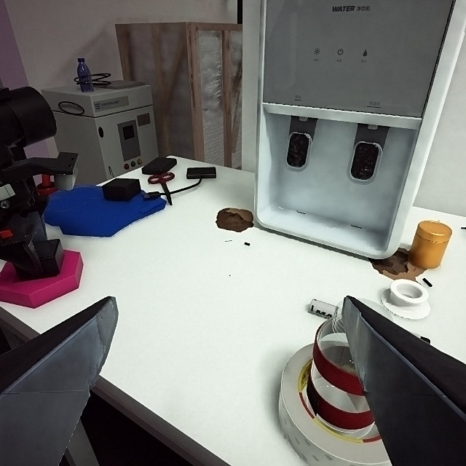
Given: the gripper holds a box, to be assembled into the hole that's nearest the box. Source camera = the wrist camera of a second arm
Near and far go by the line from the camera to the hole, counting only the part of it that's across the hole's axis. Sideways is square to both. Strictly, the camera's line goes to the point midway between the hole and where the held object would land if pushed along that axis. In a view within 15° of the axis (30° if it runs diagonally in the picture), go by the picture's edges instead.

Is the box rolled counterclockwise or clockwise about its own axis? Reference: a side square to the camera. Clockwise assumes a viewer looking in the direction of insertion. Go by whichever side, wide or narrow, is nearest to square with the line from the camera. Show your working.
Across its bottom, its midline runs from (23, 270) to (62, 264)
Square to the camera, that would run from (23, 273) to (62, 261)
So it's rolled about 19° clockwise
Final answer: Clockwise
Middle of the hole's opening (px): (39, 268)
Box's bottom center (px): (43, 267)
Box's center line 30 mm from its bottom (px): (37, 249)
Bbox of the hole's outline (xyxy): [11, 255, 63, 283]
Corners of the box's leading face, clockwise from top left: (27, 260), (65, 255), (60, 274), (19, 281)
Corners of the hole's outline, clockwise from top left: (22, 260), (63, 255), (56, 276), (11, 283)
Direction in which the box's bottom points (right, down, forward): [0.00, 0.86, 0.51]
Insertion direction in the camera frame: [0.01, 0.86, 0.51]
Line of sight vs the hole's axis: 59°
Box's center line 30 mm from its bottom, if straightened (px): (37, 249)
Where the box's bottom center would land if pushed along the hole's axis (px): (43, 267)
